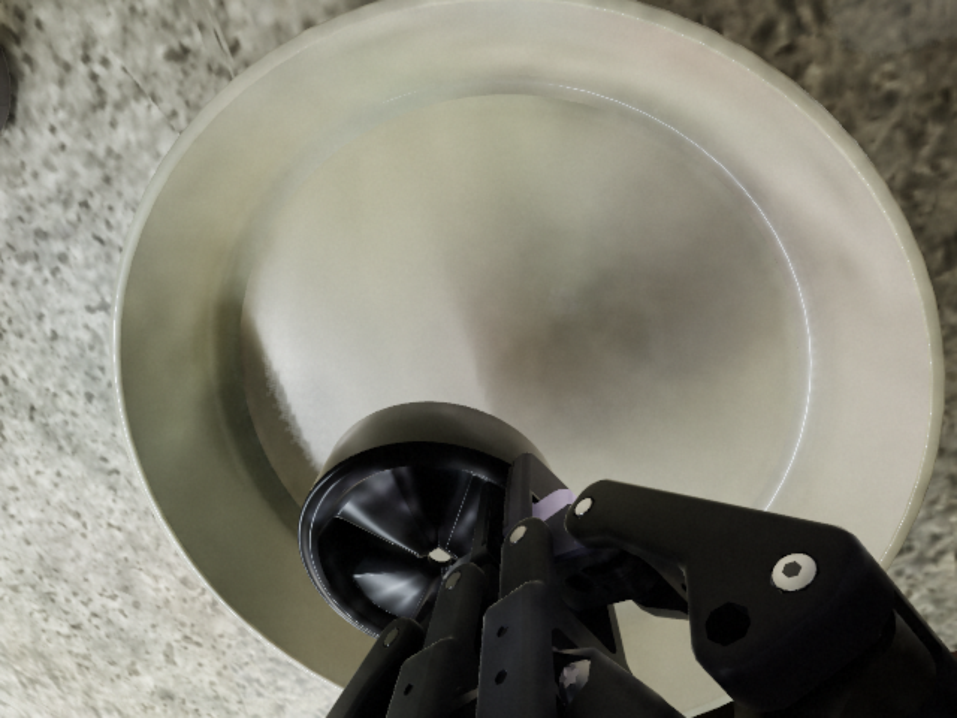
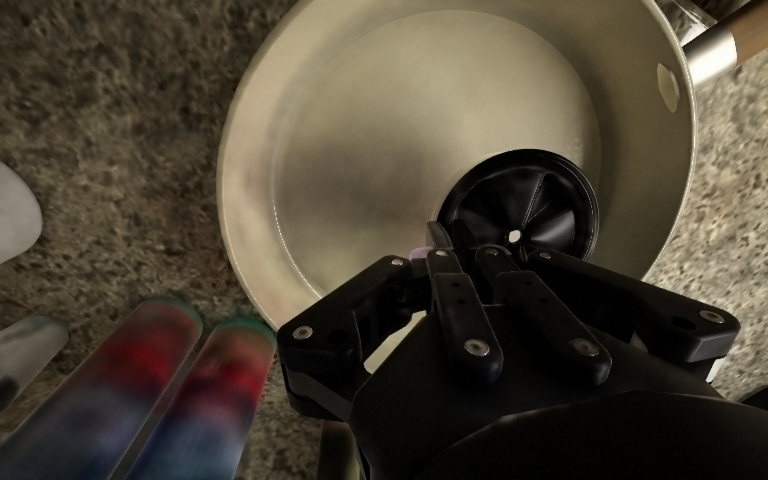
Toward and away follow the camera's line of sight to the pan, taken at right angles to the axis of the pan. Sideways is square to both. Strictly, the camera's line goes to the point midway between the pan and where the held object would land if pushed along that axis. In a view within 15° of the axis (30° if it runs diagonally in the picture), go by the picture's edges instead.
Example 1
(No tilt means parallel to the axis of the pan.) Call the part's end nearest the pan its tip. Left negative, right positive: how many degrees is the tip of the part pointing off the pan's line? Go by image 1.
-5°
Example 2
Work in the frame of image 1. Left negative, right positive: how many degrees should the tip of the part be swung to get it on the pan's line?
5°
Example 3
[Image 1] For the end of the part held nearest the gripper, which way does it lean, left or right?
right
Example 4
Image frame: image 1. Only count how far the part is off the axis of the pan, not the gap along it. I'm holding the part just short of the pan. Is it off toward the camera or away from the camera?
It's off away from the camera.
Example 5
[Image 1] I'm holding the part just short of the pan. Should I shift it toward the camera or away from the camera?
I should shift it toward the camera.
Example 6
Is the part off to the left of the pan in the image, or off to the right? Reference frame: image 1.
It's off to the left.
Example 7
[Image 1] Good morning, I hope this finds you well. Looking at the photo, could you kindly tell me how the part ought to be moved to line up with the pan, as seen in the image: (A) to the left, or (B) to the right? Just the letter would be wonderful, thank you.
B
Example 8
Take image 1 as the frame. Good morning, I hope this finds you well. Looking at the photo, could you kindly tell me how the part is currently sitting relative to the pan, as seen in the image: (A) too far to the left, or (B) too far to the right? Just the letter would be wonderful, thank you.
A
